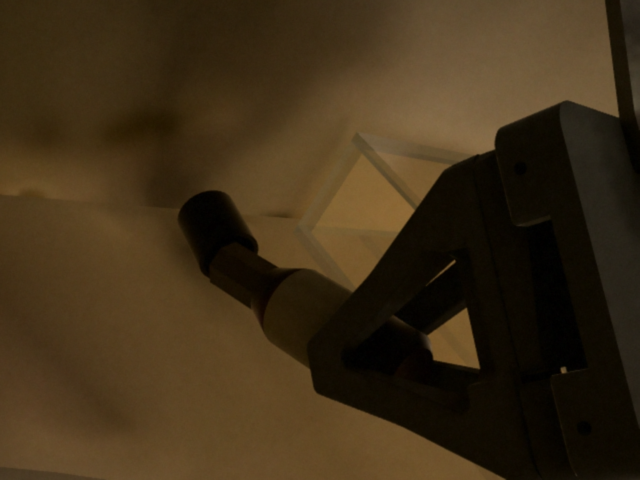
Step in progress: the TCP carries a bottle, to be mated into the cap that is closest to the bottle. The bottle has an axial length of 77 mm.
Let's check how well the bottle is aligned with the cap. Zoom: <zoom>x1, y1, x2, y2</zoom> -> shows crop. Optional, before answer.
<zoom>90, 170, 360, 440</zoom>
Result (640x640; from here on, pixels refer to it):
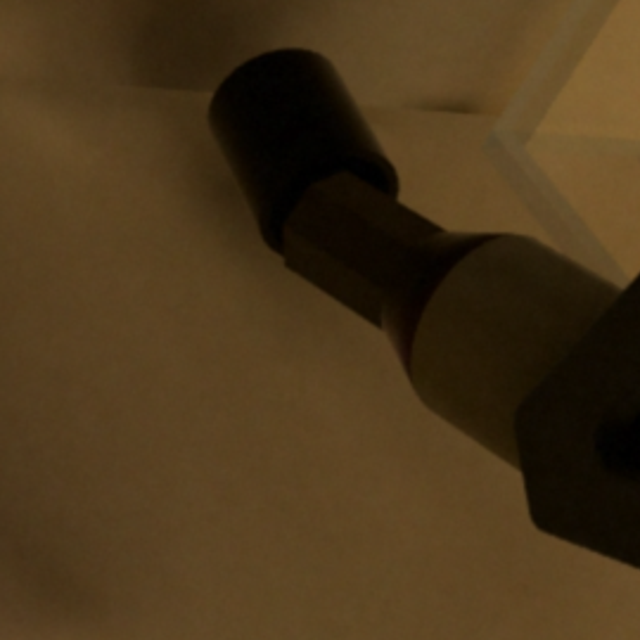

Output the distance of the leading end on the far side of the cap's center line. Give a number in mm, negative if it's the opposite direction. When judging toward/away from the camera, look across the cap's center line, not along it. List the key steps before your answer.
Leading end at (328, 226), cap at (330, 205)
Gap along the axis ≈ 7.5 mm
Pushed straight in, it lands at (309, 191)
Its miss has a component of 22.3 px closer to the camera
Scale that way ≈ 4.85 px/mm
Offset = 22.3 / 4.85 = 4.6 mm
Answer: -4.6

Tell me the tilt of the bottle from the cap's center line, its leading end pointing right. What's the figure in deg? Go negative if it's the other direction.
-21

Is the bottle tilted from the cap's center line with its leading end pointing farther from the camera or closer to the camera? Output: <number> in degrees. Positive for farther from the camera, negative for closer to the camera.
4

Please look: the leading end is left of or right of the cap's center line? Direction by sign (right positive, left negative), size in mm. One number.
-1.6
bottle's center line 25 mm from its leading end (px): (450, 303)
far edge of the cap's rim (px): (350, 242)
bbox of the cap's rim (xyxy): [270, 156, 388, 253]
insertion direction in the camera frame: [-0.42, -0.64, 0.64]
